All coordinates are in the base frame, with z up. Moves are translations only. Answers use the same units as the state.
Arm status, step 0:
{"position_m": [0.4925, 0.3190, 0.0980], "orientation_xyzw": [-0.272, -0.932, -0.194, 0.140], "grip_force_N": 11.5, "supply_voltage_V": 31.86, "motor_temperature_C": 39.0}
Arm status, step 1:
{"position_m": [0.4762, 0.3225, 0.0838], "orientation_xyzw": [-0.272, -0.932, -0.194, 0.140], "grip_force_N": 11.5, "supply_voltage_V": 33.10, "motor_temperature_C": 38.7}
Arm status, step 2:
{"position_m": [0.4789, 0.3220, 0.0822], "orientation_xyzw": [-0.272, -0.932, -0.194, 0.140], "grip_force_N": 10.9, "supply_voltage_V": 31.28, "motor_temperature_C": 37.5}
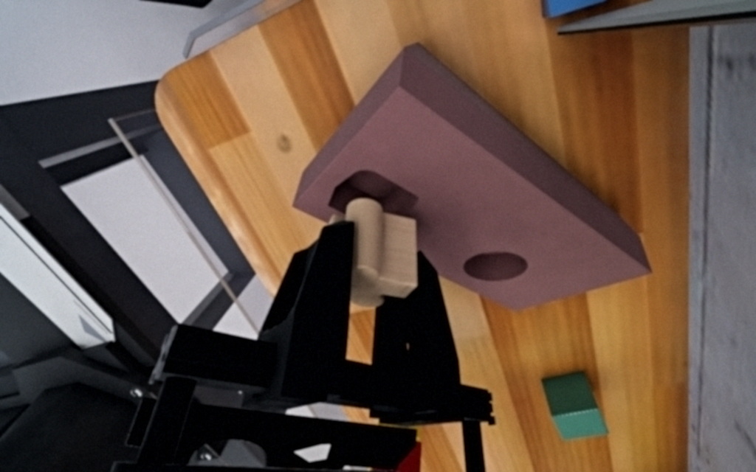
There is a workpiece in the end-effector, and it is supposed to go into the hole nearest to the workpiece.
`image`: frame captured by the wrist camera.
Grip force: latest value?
10.9 N

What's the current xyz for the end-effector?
[0.4789, 0.3220, 0.0822]

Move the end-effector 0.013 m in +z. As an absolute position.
[0.4789, 0.3220, 0.0952]

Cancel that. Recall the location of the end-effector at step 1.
[0.4762, 0.3225, 0.0838]
